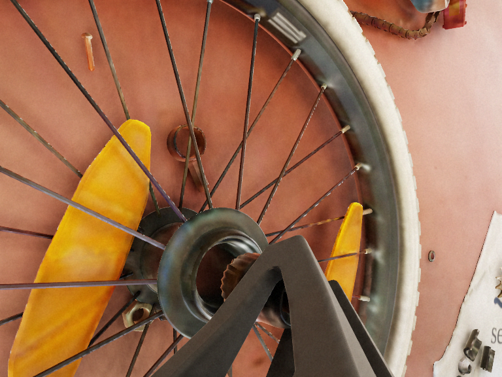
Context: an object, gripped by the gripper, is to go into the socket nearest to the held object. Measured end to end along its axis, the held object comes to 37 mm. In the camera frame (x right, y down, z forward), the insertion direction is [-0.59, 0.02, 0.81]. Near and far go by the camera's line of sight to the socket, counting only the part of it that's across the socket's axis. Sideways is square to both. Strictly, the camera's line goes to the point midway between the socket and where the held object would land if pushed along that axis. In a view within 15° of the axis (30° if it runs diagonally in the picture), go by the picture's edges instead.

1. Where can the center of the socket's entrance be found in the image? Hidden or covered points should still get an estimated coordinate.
(232, 277)

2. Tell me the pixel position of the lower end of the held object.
(243, 282)

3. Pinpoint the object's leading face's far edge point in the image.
(265, 289)

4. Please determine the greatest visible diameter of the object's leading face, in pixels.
61

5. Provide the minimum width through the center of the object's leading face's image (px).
47

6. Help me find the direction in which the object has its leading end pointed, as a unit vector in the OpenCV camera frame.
[-0.59, 0.03, 0.80]

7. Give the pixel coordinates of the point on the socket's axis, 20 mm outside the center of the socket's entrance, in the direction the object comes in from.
(260, 287)

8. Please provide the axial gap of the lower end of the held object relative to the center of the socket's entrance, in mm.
14.3

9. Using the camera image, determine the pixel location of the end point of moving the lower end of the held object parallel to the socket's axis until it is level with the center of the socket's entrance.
(224, 275)

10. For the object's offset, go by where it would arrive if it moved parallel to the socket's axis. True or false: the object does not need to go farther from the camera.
False

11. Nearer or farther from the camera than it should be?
nearer
